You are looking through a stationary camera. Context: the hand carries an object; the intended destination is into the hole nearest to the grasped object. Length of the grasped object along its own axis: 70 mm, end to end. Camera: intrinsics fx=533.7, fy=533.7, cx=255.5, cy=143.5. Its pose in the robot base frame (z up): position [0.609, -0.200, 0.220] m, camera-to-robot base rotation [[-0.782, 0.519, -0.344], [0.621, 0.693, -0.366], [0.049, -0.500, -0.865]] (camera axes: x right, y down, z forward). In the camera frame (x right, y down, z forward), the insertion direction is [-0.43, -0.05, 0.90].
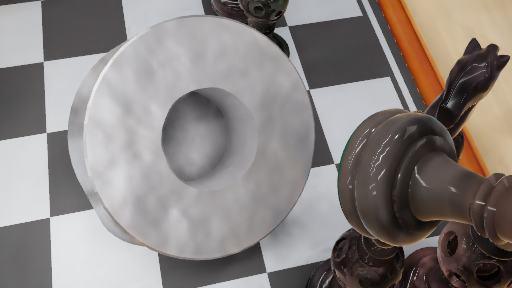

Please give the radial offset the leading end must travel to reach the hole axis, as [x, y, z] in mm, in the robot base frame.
[13.5, -10.9, 8.9]
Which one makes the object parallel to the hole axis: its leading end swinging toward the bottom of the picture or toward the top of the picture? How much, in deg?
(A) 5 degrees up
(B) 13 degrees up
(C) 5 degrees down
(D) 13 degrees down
C
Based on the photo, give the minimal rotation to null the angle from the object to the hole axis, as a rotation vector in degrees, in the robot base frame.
[10, 3, -2]
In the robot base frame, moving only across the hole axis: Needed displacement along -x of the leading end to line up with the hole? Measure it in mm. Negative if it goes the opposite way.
-13.5
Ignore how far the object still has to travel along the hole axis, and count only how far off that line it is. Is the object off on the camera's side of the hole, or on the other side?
the other side
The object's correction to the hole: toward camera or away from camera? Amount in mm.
Toward camera, 19.3 mm.
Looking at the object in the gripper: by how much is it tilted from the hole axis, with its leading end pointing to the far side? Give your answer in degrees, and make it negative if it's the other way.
-9
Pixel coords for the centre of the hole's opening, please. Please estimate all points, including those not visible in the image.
(211, 138)
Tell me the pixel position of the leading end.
(383, 172)
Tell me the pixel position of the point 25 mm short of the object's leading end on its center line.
(487, 200)
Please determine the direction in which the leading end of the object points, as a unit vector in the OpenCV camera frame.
[-0.55, -0.16, 0.82]
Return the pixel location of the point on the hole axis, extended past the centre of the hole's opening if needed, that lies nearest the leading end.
(310, 150)
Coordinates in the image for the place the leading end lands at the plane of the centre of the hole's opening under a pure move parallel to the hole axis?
(266, 154)
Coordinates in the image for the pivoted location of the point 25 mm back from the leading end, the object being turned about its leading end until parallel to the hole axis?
(474, 186)
